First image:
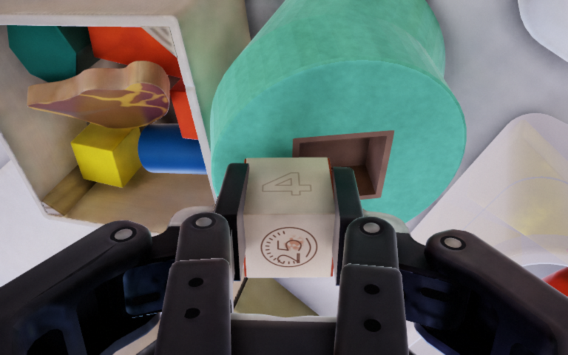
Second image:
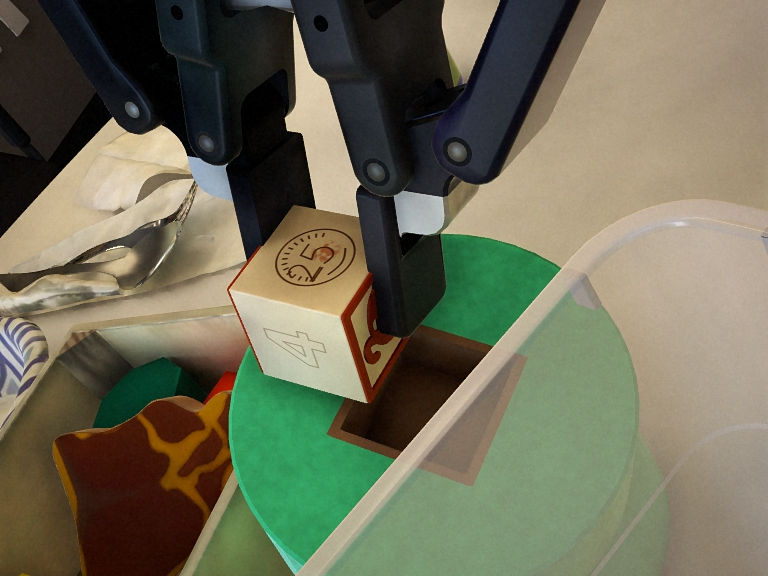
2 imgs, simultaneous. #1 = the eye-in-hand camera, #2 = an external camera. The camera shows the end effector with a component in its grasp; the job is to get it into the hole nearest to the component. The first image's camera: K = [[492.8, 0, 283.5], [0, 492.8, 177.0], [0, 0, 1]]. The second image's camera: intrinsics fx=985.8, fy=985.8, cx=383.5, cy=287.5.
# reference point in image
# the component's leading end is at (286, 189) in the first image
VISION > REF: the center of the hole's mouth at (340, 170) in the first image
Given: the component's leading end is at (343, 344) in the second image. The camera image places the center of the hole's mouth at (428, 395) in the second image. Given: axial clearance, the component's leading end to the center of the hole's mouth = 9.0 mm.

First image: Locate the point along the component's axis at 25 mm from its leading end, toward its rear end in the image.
(287, 237)
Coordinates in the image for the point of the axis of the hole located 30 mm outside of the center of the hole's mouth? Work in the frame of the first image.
(357, 231)
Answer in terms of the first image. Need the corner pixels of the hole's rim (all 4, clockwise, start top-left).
(298, 142), (387, 135), (376, 194), (297, 201)
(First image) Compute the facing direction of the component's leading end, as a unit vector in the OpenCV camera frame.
[0.00, -0.60, 0.80]
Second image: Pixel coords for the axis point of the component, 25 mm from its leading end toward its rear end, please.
(318, 270)
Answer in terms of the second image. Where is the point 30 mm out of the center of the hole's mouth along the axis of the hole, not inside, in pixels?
(412, 328)
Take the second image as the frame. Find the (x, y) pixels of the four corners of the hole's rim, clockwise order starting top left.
(393, 324), (515, 361), (467, 474), (339, 429)
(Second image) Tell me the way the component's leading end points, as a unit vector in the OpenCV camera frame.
[0.19, 0.69, 0.70]
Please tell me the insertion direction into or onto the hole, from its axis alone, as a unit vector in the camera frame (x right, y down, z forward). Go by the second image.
[0.14, 0.56, 0.81]
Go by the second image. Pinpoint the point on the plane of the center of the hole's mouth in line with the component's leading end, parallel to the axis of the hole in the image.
(350, 363)
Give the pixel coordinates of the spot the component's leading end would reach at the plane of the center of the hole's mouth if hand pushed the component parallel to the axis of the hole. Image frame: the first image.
(283, 172)
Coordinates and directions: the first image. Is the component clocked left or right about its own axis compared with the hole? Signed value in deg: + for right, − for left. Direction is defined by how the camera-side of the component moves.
0
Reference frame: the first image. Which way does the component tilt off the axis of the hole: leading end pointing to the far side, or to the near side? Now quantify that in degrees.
far side, 9 degrees
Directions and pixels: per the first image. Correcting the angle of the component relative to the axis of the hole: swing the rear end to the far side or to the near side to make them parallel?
far side
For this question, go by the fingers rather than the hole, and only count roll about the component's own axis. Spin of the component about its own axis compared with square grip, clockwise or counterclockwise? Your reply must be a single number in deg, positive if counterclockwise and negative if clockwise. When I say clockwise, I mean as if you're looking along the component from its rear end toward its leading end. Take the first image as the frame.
1
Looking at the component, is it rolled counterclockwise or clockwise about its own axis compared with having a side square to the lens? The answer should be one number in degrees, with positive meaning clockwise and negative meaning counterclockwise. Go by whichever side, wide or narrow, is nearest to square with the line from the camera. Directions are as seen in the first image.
0
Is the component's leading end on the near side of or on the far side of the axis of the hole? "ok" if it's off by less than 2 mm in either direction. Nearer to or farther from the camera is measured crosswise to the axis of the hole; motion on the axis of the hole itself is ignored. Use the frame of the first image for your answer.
near side
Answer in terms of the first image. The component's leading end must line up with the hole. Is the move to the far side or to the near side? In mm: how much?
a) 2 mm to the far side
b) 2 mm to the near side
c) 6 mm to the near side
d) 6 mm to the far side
d
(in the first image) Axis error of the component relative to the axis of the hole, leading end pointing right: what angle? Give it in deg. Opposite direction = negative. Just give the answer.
5
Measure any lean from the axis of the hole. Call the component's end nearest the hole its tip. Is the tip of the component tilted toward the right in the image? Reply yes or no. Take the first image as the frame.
yes
